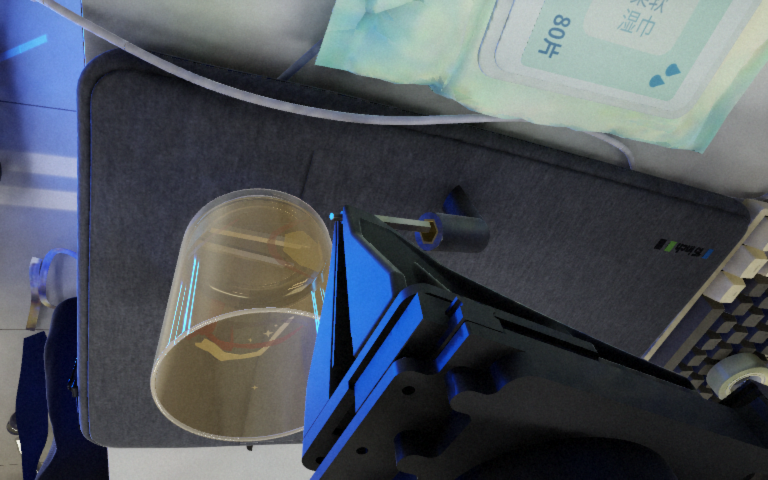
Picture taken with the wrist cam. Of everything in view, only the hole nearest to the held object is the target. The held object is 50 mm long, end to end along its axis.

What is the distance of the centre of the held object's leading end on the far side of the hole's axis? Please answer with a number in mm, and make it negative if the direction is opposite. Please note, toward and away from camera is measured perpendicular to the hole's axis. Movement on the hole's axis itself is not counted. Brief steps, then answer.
Leading end at [426, 227], hole at [428, 231]
Gap along the axis ≈ 3.0 mm
Pushed straight in, it lands at [431, 227]
Its miss has a component of 2.6 px nearer to the camera
Scale that way ≈ 1.67 px/mm
Offset = 2.6 / 1.67 = 1.6 mm
Final answer: -1.6
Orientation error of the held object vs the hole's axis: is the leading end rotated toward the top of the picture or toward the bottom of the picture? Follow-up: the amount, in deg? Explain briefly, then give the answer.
Leading end at [426, 227]
30 mm back along its center line: [373, 221]
If it were straight, that would be at [373, 221]
The difference has a component of 0.9 px toward the top of the picture
At about 2.56 px/mm, that's 0.9 / 2.56 = 0.4 mm
Its back end leans asin(0.4 / 30) = 1° that way, so its leading end points toward the bottom of the picture
Final answer: 1° down
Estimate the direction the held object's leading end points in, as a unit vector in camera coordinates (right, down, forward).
[0.76, 0.06, 0.65]
